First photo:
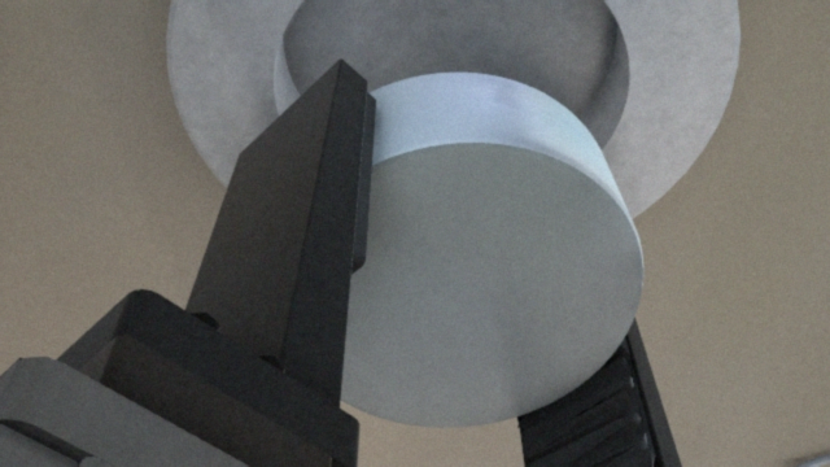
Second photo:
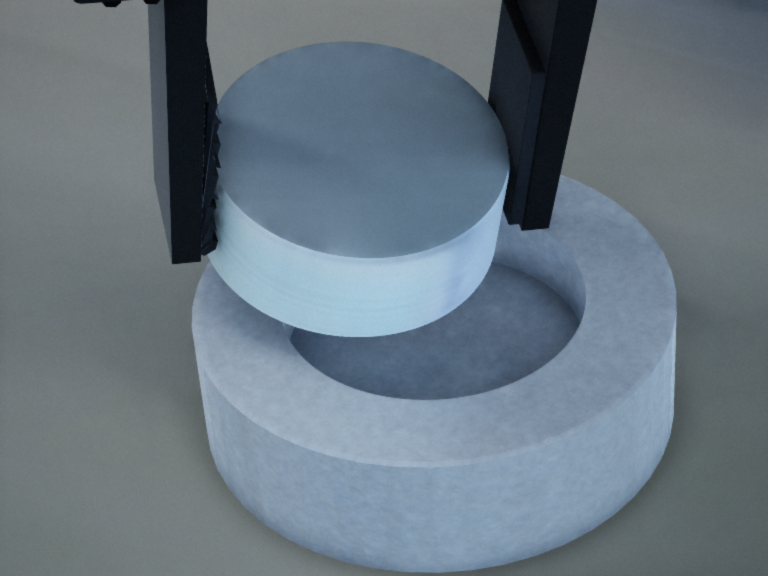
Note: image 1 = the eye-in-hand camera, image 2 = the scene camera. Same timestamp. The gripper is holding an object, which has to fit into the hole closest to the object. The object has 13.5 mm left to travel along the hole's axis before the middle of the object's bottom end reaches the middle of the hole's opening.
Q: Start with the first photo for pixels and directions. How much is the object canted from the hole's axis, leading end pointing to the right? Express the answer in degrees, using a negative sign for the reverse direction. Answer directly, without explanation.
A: -4.3
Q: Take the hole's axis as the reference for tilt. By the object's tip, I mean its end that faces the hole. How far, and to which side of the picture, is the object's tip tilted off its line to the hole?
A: 4.3° to the left
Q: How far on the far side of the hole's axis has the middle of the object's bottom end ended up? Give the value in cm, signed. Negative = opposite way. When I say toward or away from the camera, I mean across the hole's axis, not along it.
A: +2.22
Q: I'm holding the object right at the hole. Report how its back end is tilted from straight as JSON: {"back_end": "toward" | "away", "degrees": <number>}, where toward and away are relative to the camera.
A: {"back_end": "toward", "degrees": 12.4}
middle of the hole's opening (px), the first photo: [450, 99]
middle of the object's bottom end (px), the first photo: [448, 223]
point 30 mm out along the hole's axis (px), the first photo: [453, 206]
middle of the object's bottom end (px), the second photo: [348, 223]
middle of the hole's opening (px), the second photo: [432, 297]
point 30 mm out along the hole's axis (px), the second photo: [426, 194]
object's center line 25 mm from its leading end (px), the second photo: [357, 148]
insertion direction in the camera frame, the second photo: [0.06, 0.77, 0.63]
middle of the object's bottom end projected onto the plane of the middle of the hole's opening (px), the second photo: [352, 268]
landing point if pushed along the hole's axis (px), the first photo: [447, 178]
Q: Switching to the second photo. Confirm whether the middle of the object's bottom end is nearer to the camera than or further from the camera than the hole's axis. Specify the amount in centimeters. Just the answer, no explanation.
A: further, 1.27 cm
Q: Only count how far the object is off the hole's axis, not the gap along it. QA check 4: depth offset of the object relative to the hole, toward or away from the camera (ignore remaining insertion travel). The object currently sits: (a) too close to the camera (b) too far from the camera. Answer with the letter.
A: b
